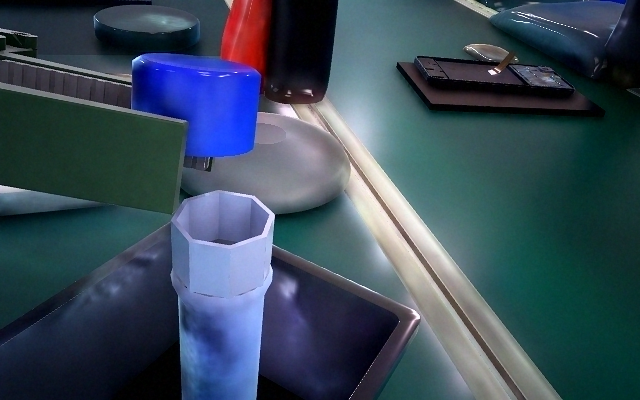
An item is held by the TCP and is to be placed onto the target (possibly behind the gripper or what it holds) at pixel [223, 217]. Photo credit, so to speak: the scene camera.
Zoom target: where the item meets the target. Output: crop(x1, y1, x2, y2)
crop(100, 90, 380, 370)
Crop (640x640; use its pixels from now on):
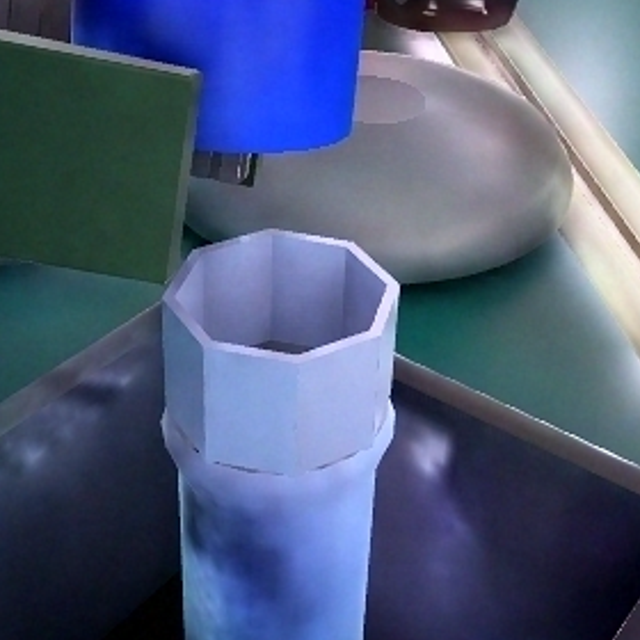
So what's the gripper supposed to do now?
Tilt the item's back end 4° to the left and 13° toward the viewer, pivoting on its leading end. Shift the item 8 mm to the right and 15 mm toward the viewer. Then slide it straight on.
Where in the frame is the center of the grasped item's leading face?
[214, 113]
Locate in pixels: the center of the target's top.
[283, 290]
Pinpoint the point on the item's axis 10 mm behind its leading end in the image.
[220, 33]
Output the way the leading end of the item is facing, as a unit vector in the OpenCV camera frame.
[-0.14, 0.93, 0.33]
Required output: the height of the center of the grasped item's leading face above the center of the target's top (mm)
17 mm
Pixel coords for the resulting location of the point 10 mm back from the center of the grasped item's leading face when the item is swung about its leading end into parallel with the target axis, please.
[213, 38]
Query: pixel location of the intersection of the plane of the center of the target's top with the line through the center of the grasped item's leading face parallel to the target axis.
[216, 226]
